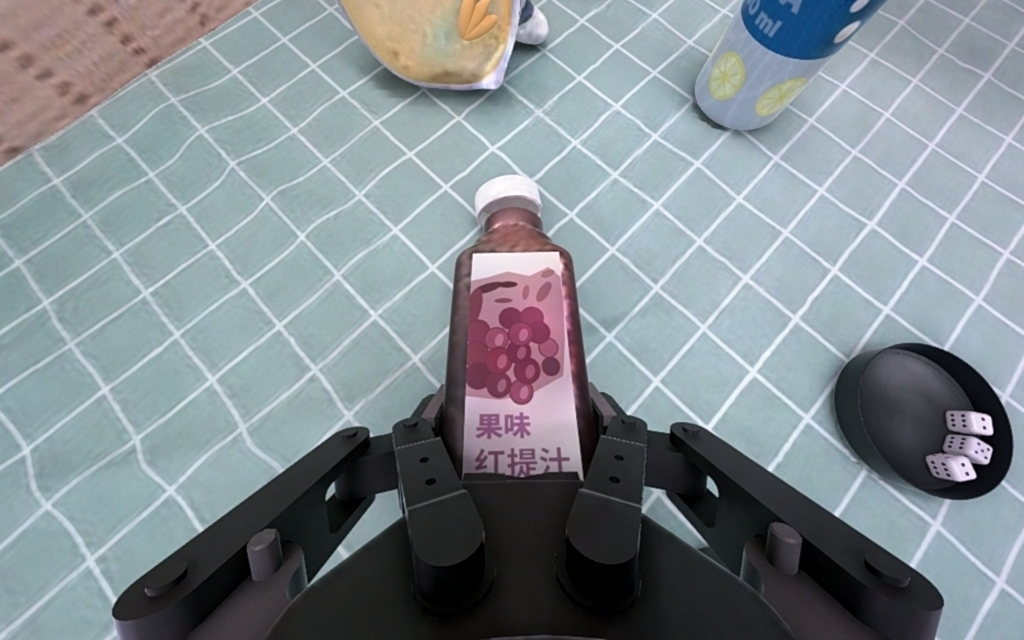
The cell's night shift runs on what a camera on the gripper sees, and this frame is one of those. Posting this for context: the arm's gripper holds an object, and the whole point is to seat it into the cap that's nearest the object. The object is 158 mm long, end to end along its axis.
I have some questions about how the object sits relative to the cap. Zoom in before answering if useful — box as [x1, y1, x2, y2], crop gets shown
[310, 100, 660, 450]
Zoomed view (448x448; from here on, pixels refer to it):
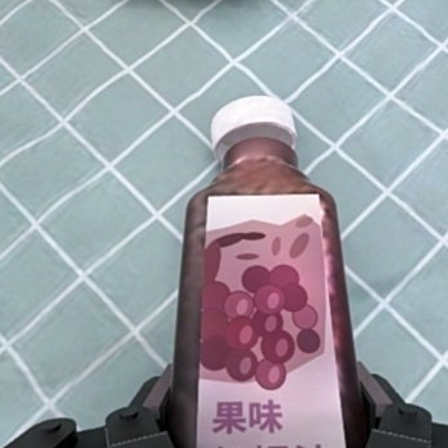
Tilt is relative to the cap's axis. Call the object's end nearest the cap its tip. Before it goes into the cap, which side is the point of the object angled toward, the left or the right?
It's angled toward the right.
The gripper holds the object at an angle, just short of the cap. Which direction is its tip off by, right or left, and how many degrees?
Right, 6 degrees
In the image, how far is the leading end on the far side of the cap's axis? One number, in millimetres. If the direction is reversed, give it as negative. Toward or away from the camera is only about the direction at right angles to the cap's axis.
-3
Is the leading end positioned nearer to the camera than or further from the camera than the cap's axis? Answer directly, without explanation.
nearer
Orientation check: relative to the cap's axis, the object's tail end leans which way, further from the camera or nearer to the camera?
nearer
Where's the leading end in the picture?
(260, 166)
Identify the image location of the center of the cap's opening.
(255, 148)
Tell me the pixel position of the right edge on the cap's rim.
(293, 140)
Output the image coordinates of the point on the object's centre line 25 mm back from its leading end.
(261, 209)
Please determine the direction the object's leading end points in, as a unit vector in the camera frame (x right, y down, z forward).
[-0.02, -0.89, 0.46]
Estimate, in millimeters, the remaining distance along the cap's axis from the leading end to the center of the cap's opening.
12 mm
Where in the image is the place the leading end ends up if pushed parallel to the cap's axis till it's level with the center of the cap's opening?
(256, 144)
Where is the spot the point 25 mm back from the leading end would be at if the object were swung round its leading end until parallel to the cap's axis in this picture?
(269, 215)
